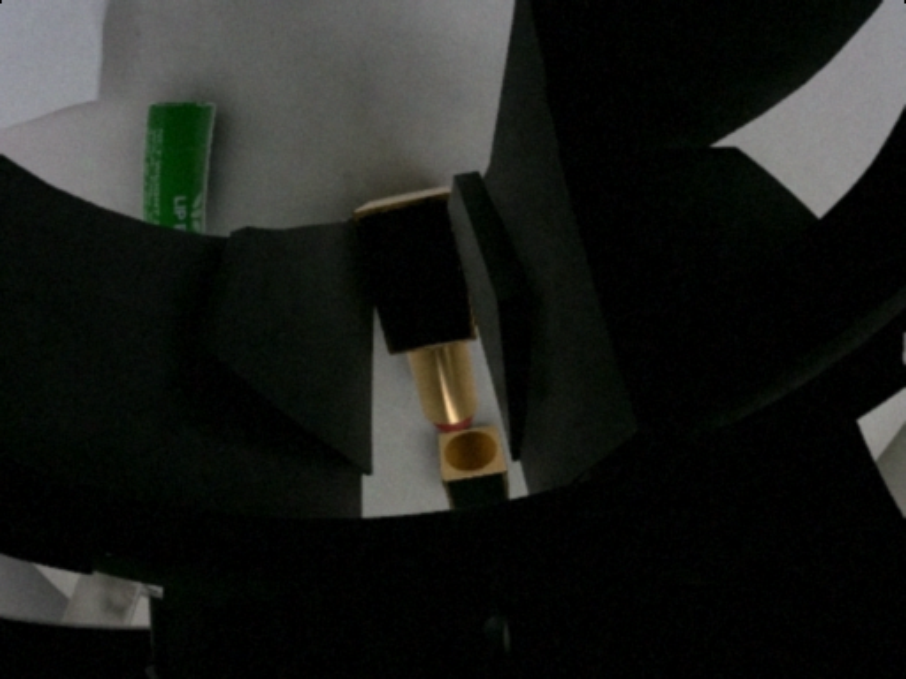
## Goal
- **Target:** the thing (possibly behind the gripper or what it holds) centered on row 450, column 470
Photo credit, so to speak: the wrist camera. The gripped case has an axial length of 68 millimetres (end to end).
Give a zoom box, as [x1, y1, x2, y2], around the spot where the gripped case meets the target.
[210, 200, 560, 550]
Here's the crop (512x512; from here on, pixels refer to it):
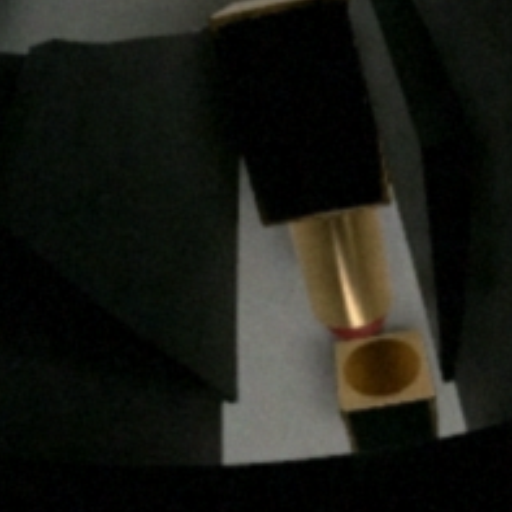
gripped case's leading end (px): [357, 322]
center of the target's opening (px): [381, 366]
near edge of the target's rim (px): [388, 396]
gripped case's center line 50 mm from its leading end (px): [307, 95]
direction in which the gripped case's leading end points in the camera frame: [0.18, 0.89, 0.43]
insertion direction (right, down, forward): [0.16, 0.83, 0.53]
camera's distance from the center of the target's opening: 14.3 cm
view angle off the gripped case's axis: 53 deg
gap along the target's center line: 22.8 mm
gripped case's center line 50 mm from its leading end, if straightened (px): [310, 104]
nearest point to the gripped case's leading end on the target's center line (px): [368, 300]
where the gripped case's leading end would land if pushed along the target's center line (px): [372, 388]
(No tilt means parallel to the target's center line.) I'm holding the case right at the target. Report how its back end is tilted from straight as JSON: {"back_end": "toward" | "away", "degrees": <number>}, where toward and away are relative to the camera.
{"back_end": "away", "degrees": 6}
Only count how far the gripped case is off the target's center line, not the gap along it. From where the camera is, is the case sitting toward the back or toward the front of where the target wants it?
front
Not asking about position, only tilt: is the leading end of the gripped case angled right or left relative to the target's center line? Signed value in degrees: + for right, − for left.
0
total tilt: 6 deg
